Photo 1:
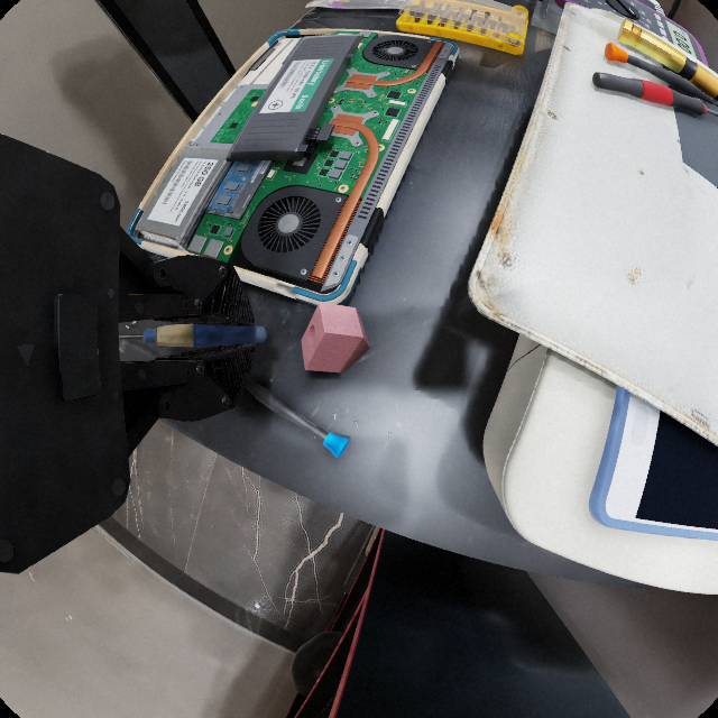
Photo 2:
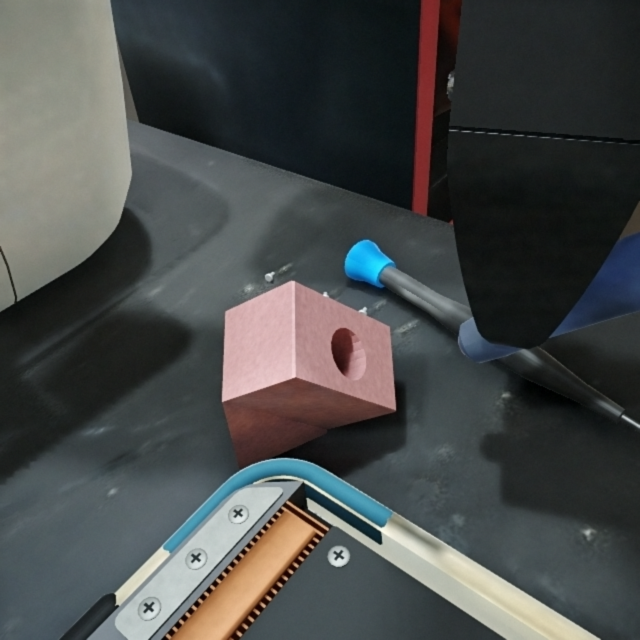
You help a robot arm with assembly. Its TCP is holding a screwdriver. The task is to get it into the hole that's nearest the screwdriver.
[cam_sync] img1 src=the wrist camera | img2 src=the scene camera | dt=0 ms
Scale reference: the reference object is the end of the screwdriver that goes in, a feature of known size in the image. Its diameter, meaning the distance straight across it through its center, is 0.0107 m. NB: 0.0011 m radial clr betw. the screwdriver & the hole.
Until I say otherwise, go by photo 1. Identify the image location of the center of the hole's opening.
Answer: x=311, y=335
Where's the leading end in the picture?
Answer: x=266, y=334
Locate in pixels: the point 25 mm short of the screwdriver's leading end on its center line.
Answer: x=225, y=334
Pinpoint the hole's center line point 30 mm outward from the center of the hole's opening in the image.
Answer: x=262, y=330
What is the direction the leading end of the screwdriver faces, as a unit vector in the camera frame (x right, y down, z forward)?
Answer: [0.87, -0.03, 0.49]
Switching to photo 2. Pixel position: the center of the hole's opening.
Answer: x=349, y=353
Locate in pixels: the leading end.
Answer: x=463, y=346
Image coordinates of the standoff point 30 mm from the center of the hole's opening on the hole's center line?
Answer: x=458, y=316
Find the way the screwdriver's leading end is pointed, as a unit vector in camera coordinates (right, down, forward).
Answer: [-0.75, 0.39, 0.53]
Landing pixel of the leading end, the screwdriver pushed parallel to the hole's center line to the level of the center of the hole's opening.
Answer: x=369, y=375
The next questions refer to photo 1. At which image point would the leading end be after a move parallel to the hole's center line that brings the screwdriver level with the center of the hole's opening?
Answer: x=306, y=339
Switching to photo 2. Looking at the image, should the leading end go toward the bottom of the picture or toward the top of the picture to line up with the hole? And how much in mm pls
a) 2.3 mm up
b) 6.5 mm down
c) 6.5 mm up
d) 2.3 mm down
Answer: c
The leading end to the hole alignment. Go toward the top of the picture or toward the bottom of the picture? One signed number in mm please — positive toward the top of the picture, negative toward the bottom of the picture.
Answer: 6.5
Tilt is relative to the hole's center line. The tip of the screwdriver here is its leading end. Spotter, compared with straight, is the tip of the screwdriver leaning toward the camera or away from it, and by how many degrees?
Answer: Toward the camera, 5°
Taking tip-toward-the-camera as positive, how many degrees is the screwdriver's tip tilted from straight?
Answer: 5 degrees
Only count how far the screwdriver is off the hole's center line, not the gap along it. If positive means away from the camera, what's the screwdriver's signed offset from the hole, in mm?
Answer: +5.4 mm
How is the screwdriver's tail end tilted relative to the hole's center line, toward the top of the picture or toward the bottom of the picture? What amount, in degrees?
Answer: 5° up
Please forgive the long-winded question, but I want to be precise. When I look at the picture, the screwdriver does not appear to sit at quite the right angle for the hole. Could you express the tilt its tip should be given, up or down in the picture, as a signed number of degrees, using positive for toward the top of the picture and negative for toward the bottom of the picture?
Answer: +5°
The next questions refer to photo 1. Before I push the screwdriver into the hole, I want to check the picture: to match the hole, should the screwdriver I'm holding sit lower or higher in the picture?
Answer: higher
